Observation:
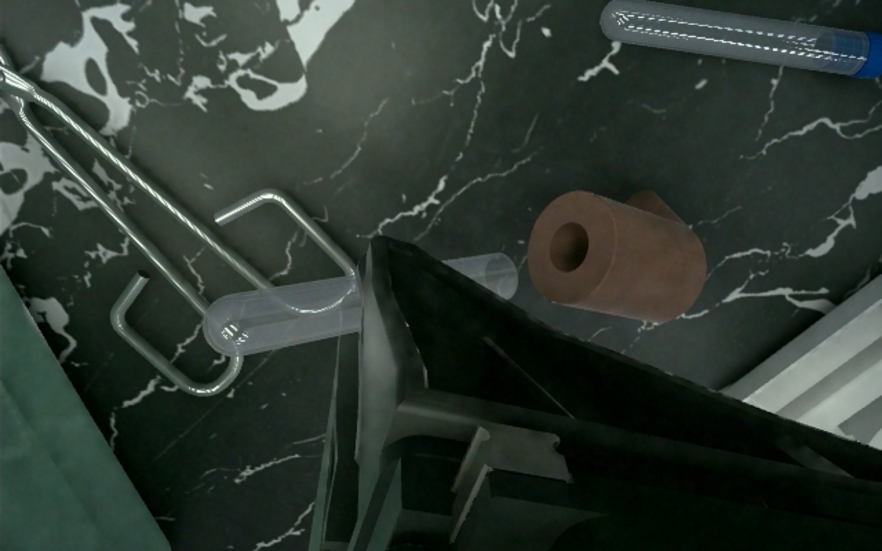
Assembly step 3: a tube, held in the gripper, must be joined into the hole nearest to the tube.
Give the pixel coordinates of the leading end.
(500, 276)

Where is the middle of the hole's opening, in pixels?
(568, 247)

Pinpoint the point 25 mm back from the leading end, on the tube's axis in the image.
(423, 290)

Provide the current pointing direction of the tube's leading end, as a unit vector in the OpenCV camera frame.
[0.75, -0.13, 0.65]

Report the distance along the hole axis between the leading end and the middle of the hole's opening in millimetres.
14.9 mm

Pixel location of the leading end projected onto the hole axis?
(527, 236)

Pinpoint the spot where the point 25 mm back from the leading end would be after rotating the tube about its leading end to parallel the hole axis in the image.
(421, 260)

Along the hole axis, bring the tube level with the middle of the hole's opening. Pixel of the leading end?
(540, 285)

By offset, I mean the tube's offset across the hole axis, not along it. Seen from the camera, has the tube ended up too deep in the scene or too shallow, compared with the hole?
Too deep

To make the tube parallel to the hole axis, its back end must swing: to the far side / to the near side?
Far side

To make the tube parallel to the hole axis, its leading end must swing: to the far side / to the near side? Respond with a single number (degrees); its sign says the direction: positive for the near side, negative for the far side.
5

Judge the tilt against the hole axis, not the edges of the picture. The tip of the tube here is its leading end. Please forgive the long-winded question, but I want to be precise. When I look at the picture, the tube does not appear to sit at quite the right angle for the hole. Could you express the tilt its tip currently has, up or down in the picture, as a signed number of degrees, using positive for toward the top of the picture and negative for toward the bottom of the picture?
+15°
